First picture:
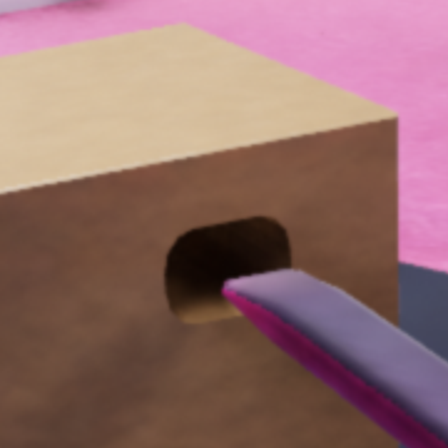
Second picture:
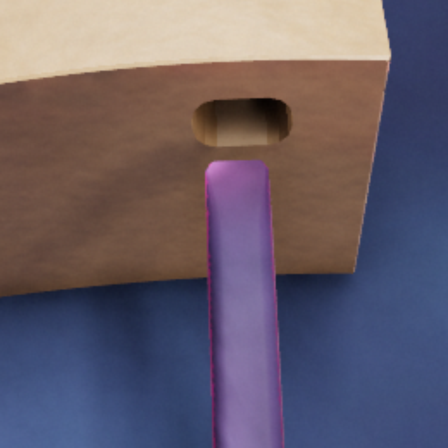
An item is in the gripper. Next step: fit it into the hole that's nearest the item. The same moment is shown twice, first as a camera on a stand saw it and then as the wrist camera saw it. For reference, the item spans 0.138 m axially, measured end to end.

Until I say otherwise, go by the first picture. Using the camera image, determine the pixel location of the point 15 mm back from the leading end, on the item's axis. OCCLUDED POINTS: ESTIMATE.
[333, 335]
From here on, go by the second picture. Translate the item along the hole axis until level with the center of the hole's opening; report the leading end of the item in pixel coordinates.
[234, 114]
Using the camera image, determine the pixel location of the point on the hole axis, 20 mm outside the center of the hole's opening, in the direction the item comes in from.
[248, 246]
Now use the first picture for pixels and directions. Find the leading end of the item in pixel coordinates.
[256, 279]
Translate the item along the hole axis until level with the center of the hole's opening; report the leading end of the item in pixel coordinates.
[217, 253]
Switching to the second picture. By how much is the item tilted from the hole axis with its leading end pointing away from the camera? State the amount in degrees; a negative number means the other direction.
-2
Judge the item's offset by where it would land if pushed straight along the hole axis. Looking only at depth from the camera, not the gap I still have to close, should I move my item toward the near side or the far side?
Toward the far side.
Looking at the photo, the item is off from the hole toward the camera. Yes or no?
Yes
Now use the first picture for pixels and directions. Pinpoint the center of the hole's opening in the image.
[228, 270]
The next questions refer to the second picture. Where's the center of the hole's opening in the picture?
[242, 122]
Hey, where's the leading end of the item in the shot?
[236, 162]
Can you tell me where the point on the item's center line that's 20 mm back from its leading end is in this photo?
[242, 300]
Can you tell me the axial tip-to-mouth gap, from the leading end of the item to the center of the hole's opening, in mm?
8.3 mm
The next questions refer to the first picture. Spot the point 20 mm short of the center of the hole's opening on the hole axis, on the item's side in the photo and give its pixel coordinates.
[327, 336]
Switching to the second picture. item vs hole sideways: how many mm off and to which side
0.9 mm, left
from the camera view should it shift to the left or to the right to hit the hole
to the right
